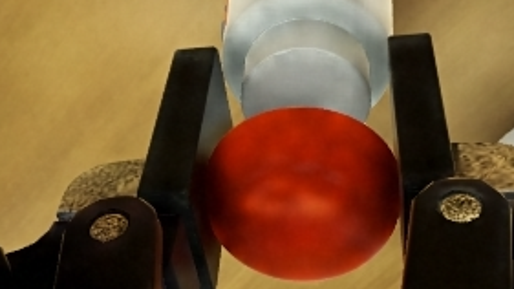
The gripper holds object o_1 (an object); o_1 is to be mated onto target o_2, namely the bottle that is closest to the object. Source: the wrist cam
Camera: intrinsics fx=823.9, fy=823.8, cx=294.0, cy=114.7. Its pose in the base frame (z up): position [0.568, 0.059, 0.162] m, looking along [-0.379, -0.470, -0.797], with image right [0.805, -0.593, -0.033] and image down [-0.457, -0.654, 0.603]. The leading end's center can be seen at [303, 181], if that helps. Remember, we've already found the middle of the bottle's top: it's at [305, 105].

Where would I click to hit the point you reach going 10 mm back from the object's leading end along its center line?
[301, 228]
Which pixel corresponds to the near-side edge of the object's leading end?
[306, 104]
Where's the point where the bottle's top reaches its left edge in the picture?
[239, 102]
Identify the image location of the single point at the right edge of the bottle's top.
[371, 107]
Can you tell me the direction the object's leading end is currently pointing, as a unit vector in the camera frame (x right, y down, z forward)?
[0.04, -0.62, 0.79]
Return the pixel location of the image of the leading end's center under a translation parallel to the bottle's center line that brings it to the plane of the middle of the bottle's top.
[305, 116]
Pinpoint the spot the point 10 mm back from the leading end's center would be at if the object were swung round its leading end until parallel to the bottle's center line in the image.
[301, 227]
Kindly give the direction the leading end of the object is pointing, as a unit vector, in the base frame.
[0.01, 0.01, -1.00]
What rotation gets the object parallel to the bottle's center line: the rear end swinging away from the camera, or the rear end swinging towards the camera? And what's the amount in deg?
towards, 1°
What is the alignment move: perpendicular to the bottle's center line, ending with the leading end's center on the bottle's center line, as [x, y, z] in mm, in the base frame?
[1.4, 2.0, 0.0]
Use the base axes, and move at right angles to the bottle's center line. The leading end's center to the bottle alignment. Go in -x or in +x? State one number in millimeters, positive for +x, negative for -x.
1.4
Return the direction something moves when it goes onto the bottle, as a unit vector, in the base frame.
[0.00, 0.00, -1.00]
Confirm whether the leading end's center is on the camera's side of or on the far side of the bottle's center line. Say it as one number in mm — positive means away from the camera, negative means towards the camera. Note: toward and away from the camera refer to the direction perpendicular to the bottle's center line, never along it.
2.4
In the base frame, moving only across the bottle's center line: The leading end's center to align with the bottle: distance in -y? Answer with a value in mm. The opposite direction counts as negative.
-2.0
